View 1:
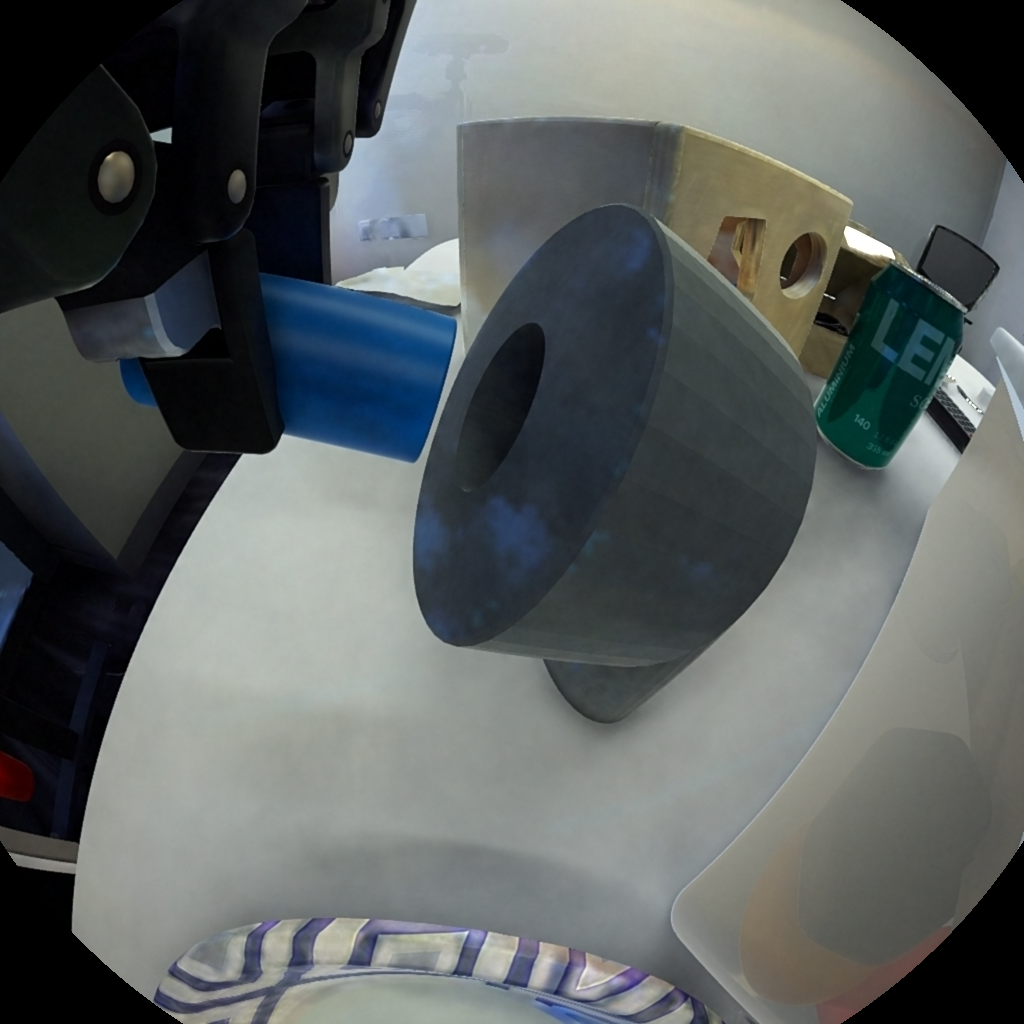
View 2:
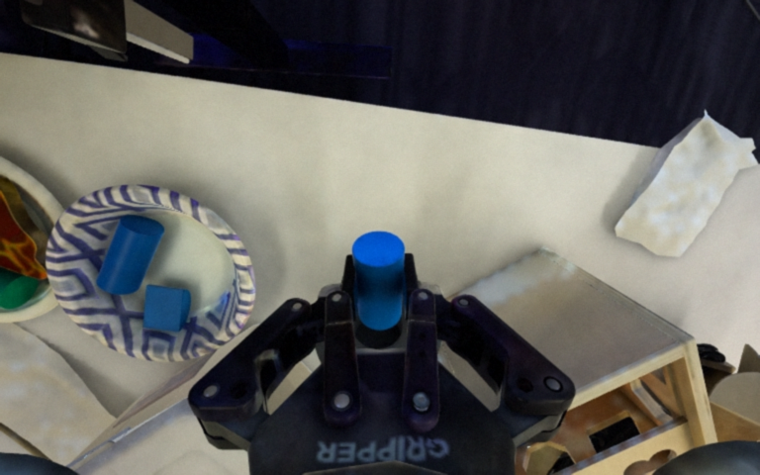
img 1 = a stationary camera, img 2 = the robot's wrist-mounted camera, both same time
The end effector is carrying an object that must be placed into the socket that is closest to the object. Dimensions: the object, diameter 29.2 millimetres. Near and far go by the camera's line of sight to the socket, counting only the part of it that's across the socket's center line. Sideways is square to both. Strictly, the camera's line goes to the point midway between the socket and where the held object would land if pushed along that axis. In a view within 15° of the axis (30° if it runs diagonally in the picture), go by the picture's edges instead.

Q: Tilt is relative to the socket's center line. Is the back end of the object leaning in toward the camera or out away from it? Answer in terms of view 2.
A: away
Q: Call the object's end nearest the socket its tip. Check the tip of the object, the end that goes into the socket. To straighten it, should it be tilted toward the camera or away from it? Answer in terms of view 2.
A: Away from it
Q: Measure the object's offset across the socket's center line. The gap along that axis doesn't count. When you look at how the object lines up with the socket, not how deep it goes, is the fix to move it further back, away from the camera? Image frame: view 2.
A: No
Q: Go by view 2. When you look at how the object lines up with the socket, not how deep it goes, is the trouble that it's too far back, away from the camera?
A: Yes
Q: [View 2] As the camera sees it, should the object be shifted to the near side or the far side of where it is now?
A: the near side
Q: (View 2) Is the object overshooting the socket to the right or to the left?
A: right
